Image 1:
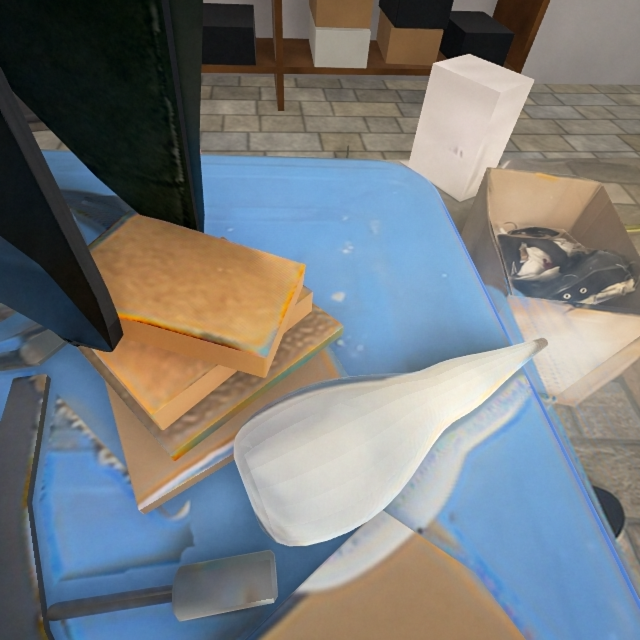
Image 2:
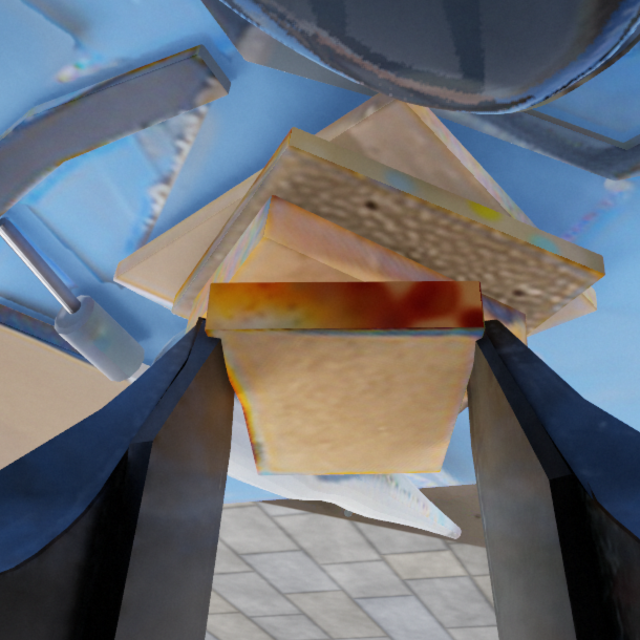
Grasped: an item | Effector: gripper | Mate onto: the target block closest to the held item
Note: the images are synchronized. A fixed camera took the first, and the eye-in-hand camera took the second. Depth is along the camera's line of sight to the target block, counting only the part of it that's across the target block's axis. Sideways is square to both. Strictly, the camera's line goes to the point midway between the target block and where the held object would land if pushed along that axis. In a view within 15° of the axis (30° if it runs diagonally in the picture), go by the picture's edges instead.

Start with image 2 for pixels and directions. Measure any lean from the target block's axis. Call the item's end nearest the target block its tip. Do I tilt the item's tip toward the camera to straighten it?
No.

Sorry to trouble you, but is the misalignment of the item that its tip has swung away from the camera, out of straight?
No

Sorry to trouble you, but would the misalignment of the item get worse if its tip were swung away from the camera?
No

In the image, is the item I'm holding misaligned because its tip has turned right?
No

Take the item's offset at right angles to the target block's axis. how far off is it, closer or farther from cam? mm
closer, 2 mm

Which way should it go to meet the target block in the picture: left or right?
Right

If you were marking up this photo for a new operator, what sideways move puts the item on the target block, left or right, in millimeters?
Right, 2 mm
